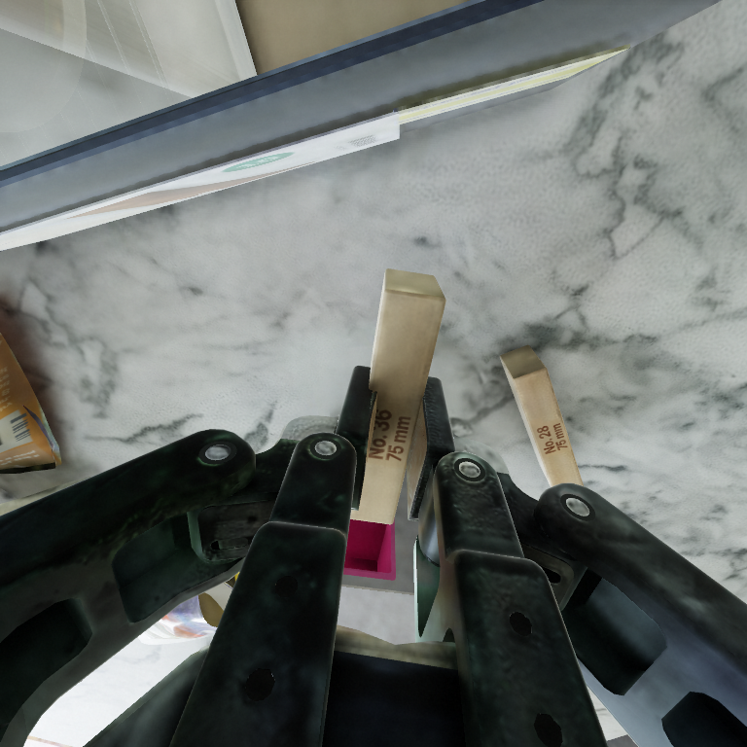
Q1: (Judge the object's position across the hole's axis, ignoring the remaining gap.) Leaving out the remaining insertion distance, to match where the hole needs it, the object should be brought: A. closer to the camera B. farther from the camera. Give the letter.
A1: B
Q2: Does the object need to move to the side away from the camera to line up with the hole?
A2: Yes
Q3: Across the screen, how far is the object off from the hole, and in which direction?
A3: 2.0 mm to the left
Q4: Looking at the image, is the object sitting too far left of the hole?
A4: Yes
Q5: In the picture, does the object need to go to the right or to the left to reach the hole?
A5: It needs to go to the right.
